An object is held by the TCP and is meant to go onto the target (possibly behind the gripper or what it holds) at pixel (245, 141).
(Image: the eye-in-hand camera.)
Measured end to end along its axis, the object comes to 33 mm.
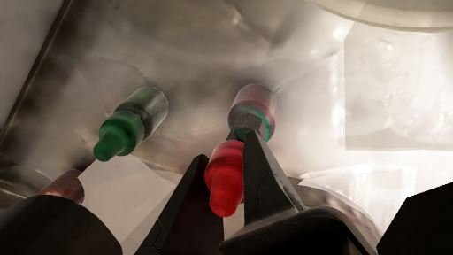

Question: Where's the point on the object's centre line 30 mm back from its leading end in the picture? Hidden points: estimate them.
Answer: (221, 202)
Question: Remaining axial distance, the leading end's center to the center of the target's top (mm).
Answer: 17.3 mm
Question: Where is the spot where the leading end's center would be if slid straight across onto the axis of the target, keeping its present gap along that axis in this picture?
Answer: (238, 158)
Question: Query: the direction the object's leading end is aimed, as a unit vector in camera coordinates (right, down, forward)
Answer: [0.21, -0.39, 0.90]
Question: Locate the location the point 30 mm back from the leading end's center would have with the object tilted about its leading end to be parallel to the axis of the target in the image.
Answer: (221, 202)
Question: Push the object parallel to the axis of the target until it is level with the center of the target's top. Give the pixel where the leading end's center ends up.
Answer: (243, 144)
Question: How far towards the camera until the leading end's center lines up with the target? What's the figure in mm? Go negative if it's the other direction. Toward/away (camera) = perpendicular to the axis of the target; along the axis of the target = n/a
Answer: 2.0
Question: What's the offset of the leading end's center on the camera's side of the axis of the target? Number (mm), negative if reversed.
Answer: -2.0
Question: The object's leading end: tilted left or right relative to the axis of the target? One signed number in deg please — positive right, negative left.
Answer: 0
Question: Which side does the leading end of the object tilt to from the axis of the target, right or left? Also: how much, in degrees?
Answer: 0°
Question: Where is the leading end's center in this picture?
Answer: (236, 162)
